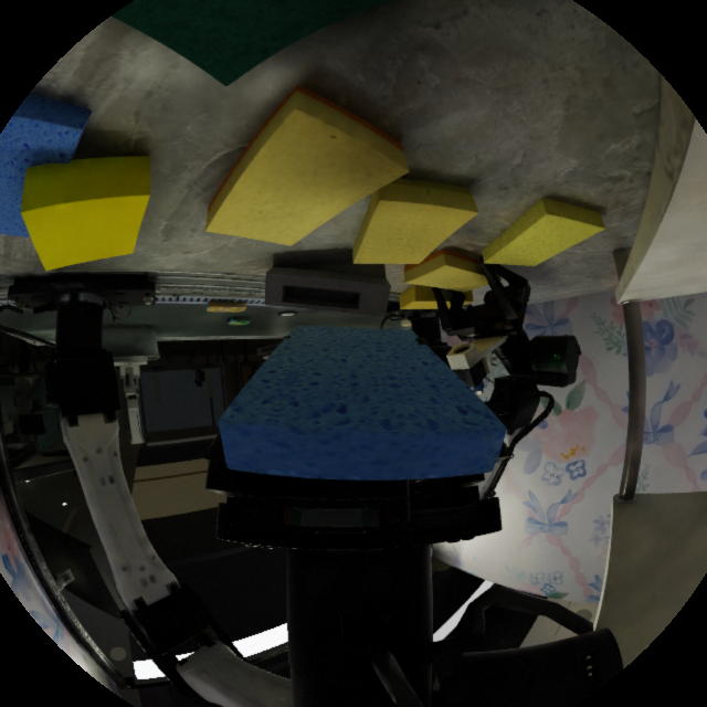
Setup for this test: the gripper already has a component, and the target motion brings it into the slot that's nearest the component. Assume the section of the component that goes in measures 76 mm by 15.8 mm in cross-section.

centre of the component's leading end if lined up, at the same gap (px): (311, 343)
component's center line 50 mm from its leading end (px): (356, 364)
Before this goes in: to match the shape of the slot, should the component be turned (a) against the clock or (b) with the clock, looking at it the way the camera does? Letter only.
b
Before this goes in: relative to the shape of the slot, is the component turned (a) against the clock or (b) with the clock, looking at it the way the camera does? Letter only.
a
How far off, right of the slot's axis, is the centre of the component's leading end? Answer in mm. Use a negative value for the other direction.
27.5
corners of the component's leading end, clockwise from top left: (295, 325), (412, 329), (410, 352), (295, 348)
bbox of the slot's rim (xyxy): [281, 285, 360, 309]
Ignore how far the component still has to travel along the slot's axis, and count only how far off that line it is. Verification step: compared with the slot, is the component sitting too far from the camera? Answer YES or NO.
NO
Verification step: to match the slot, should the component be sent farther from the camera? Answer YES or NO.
YES
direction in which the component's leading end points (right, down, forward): [-0.02, -0.29, 0.96]
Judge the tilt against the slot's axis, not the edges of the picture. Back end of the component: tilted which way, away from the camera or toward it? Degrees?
Toward the camera, 10°
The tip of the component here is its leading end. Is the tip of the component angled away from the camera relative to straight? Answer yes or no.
yes
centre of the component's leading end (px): (353, 338)
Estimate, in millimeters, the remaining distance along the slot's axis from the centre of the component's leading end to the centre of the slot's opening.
Can't tell exactly from this far: roughly 95 to 125 mm. A closer look would help.
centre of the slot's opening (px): (320, 297)
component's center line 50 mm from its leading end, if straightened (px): (358, 381)
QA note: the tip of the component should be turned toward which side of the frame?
Left
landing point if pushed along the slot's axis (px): (348, 294)
